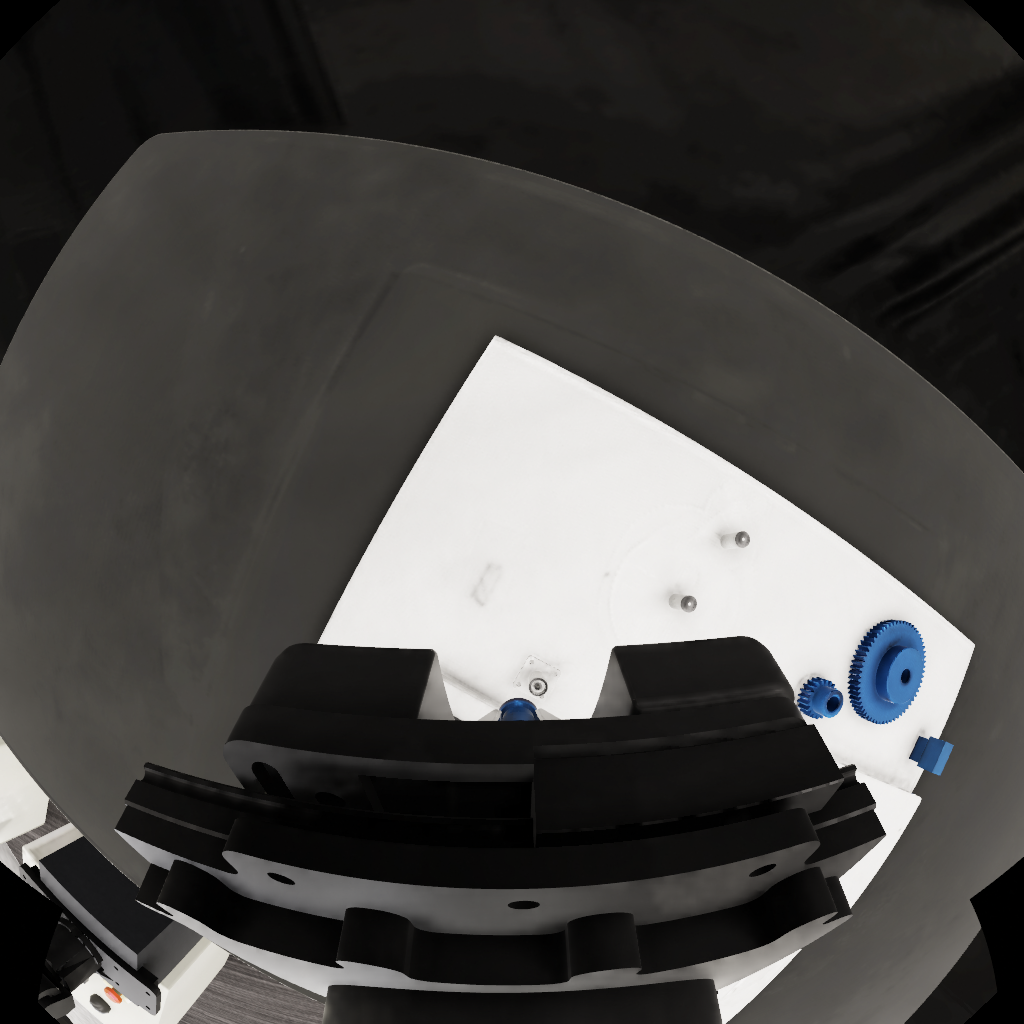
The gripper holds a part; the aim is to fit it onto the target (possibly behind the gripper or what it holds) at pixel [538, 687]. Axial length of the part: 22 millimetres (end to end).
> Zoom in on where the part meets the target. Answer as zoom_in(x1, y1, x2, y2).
zoom_in(470, 650, 570, 750)
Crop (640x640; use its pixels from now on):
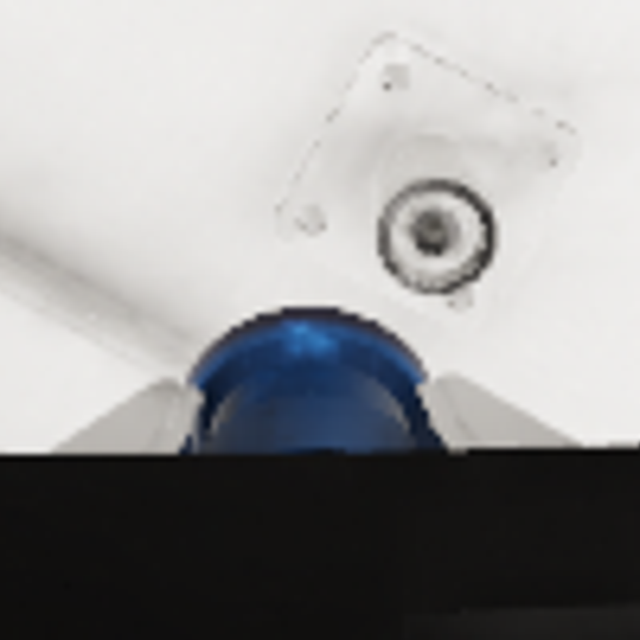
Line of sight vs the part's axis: 32°
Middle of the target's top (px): (436, 239)
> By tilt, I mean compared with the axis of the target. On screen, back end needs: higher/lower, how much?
Higher, 14°
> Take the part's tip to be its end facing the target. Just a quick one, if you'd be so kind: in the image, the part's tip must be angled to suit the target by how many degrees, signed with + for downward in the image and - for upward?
+14°
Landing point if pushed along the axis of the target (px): (306, 246)
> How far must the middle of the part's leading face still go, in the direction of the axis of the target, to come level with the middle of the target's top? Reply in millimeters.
Can't tell exactly when looking along the axis: roughly 33 to 55 mm. A side view would settle it.
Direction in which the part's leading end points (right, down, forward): [0.00, -0.13, 0.99]
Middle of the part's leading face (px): (308, 408)
